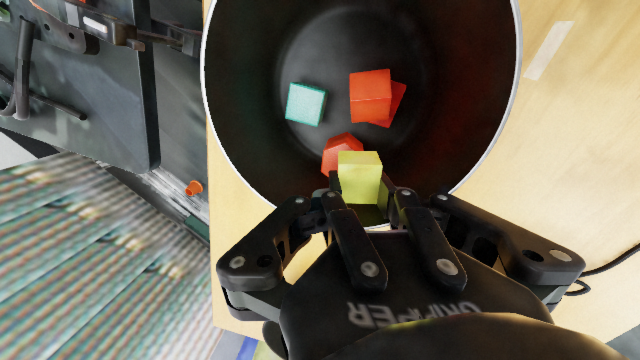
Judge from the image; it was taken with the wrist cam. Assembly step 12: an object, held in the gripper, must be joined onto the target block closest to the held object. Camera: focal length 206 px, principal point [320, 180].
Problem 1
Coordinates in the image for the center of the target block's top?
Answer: [341, 164]
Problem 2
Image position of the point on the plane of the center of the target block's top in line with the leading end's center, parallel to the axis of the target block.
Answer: [356, 163]
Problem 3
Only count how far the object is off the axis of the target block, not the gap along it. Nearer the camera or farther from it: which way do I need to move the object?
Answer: Farther from it.
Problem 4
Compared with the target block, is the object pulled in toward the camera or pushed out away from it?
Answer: Pulled in
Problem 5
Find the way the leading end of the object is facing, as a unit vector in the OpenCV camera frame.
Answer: [0.08, -0.49, 0.87]
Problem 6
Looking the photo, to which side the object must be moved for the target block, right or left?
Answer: Left
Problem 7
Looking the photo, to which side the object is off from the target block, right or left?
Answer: Right
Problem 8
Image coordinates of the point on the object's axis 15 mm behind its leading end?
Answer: [357, 177]
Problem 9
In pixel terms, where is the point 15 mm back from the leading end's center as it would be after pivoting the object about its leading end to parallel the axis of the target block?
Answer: [356, 176]
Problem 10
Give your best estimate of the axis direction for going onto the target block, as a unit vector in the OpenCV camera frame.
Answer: [0.15, -0.44, 0.88]
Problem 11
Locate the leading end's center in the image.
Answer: [356, 168]
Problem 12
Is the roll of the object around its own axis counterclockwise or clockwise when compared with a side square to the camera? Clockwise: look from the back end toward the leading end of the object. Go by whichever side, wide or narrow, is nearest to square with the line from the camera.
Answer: clockwise
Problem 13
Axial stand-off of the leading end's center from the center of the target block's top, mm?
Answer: 13 mm
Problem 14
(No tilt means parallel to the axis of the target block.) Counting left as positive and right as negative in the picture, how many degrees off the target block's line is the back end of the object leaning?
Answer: -4°
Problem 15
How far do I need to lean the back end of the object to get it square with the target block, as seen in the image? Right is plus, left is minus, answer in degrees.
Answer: -4°
